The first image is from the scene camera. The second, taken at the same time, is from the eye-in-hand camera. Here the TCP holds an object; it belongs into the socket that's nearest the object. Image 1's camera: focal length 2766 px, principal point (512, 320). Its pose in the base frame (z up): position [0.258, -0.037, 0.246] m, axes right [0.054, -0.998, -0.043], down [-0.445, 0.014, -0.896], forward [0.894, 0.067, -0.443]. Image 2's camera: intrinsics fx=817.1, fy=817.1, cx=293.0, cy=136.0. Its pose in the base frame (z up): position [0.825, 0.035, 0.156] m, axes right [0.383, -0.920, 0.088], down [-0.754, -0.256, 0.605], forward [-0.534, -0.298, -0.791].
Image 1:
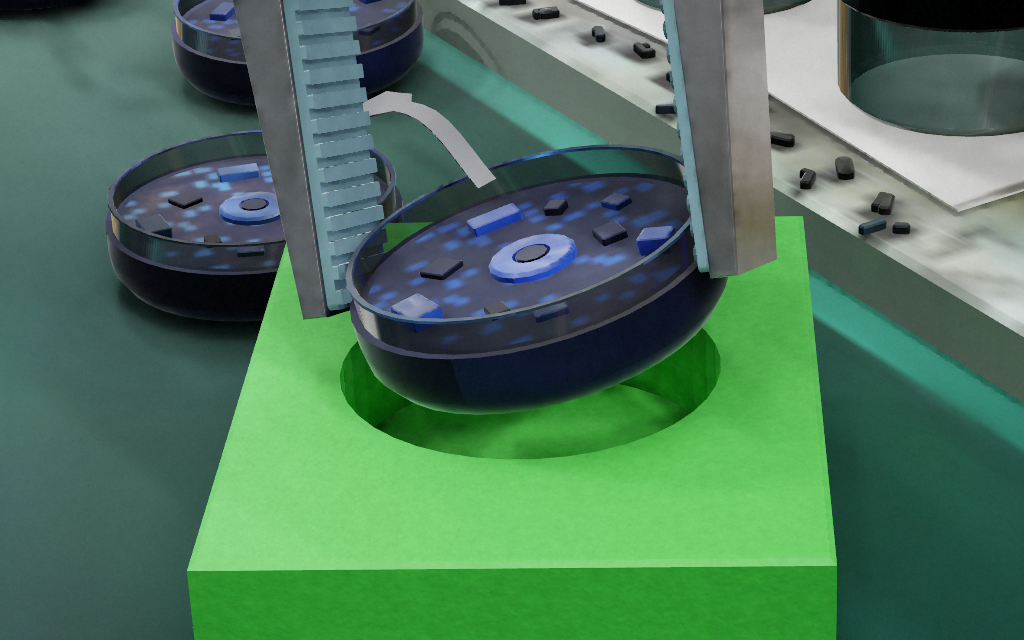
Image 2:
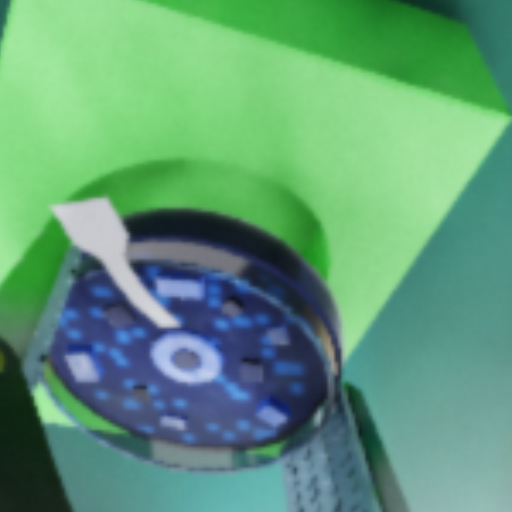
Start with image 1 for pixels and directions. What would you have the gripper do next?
Swing the object's back end 13° right, pivoting on its leading end. Move the object 4 mm left and 2 mm away from the camera. Then push it straight in.
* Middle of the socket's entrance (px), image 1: (530, 366)
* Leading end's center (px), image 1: (554, 331)
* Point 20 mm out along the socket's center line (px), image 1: (525, 263)
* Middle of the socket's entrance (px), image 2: (185, 271)
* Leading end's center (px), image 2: (201, 307)
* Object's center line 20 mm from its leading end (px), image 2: (181, 376)
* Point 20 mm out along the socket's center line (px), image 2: (184, 340)
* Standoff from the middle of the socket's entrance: 8 mm
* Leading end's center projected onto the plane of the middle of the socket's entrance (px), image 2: (202, 281)
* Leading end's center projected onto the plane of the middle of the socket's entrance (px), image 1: (555, 371)
